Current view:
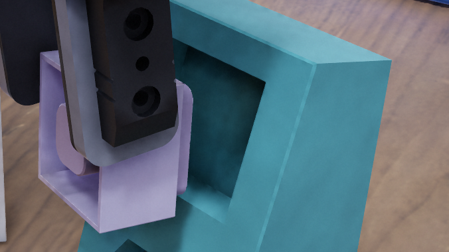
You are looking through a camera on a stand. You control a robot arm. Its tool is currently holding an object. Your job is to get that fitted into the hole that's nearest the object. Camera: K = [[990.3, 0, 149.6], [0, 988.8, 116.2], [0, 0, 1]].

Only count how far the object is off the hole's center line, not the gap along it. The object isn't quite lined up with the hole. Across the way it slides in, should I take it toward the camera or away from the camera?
toward
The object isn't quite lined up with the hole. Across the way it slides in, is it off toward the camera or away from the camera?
away
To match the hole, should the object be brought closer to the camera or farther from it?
Closer
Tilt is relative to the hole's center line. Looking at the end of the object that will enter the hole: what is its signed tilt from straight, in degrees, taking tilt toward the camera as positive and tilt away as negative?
17°
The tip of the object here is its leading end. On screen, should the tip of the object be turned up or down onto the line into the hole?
down
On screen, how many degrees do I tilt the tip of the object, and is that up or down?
3°, down
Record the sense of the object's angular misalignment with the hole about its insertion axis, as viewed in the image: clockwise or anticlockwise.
anticlockwise
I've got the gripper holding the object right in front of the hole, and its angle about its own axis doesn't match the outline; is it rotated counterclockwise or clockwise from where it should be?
It's rotated 5° counterclockwise from where it should be.
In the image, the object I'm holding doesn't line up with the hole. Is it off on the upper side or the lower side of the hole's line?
upper
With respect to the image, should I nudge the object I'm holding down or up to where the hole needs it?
down
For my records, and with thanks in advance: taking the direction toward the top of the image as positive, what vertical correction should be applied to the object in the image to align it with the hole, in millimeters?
-1 mm
